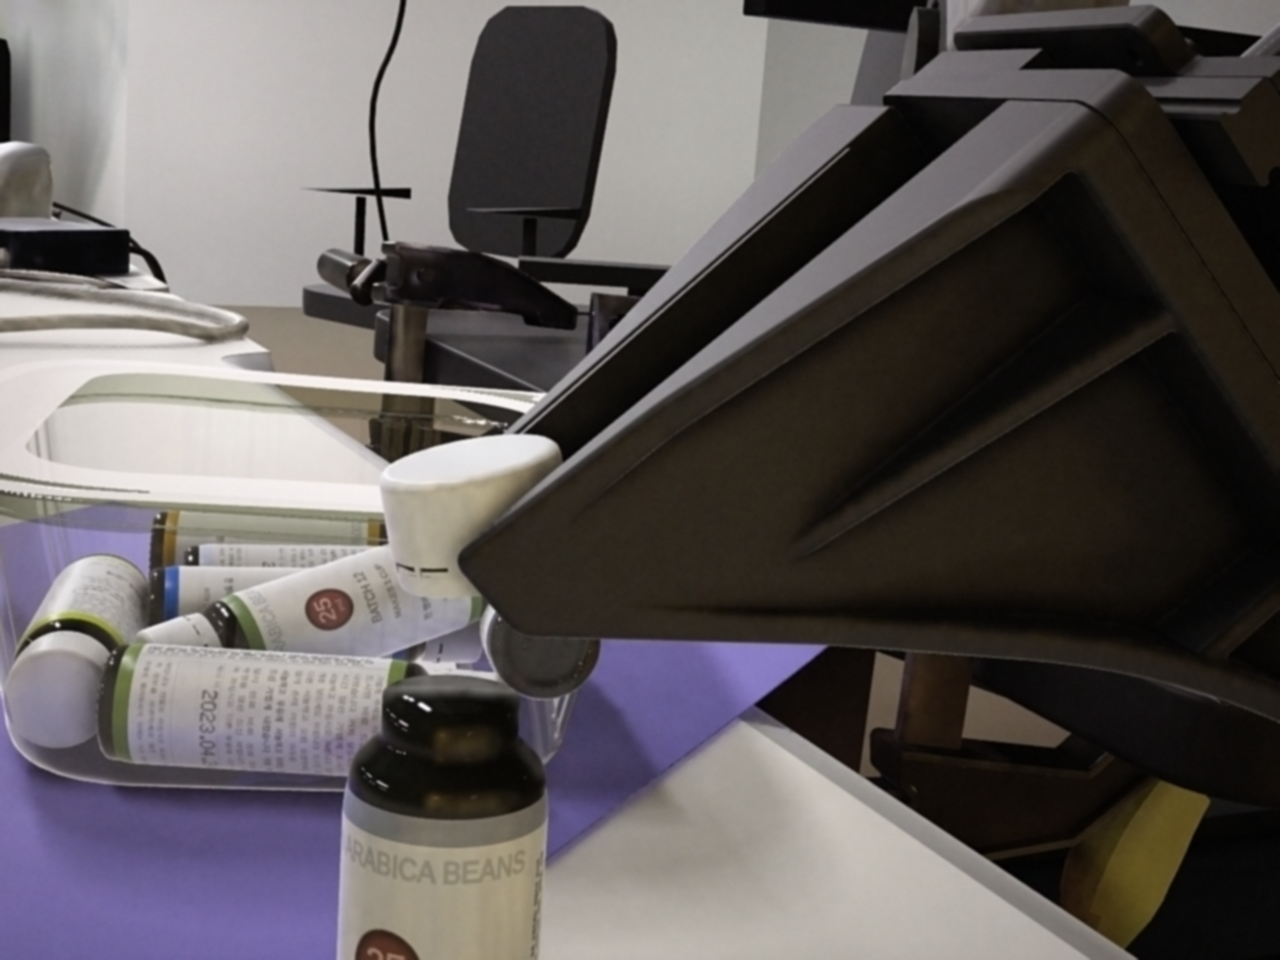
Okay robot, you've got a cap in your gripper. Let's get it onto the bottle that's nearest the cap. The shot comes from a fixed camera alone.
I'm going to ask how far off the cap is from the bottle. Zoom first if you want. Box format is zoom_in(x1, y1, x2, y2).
zoom_in(300, 430, 730, 860)
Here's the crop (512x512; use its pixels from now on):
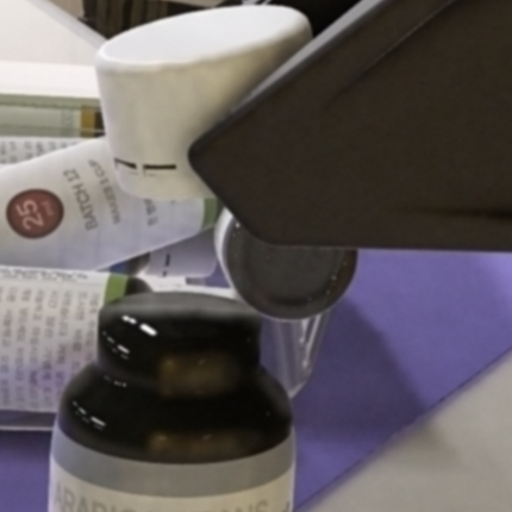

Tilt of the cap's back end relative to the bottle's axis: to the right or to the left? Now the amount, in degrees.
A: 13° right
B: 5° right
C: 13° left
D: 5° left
C

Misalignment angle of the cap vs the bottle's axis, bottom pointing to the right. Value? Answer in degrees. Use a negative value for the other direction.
+13
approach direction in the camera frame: [-0.07, 0.98, 0.19]
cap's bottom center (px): (224, 164)
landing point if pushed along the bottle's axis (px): (216, 305)

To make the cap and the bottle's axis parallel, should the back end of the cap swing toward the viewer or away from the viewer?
away

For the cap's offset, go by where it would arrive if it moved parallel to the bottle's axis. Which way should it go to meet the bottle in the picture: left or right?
Left

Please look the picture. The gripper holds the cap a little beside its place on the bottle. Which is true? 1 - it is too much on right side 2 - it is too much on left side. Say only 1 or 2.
1
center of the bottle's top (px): (180, 315)

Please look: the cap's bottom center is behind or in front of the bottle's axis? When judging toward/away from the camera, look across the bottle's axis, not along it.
behind

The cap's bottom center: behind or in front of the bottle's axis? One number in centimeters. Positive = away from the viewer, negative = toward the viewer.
+0.37
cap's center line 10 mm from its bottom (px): (206, 67)
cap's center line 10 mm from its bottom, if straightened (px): (229, 64)
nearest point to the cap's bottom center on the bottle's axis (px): (188, 171)
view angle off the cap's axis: 74°
